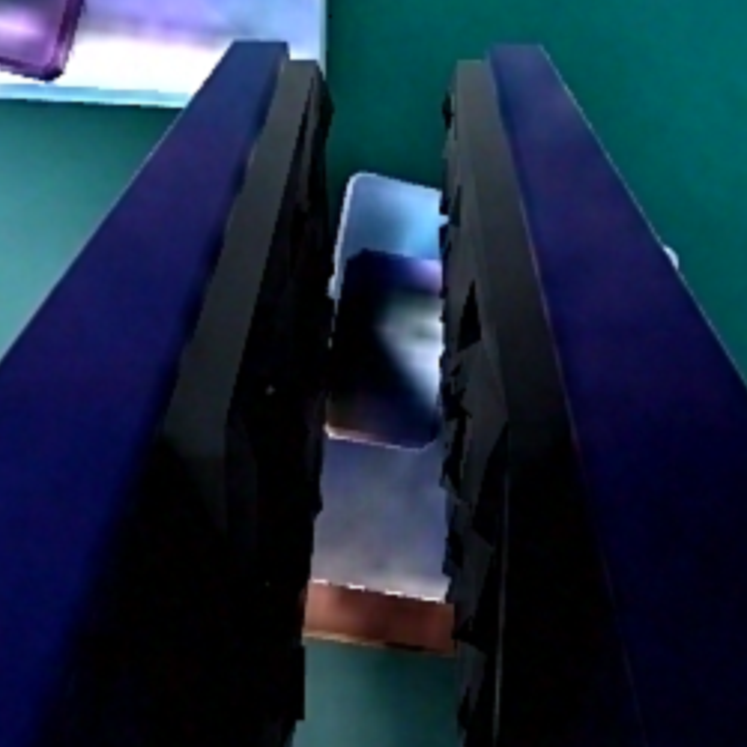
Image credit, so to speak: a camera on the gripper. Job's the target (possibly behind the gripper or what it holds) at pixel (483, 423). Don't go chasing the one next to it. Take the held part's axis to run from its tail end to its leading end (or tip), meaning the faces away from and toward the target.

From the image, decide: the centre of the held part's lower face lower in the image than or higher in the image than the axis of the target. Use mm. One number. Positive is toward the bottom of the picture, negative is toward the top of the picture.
-4.3

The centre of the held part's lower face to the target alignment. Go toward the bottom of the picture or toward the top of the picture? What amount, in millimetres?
4.3 mm down

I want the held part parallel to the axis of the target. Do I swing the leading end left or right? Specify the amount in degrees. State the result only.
2° left

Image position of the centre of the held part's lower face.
[391, 353]

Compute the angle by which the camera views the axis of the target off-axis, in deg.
7

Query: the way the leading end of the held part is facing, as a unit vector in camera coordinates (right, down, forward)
[-0.02, 0.14, 0.99]

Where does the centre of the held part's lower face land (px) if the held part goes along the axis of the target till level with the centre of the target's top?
[385, 371]
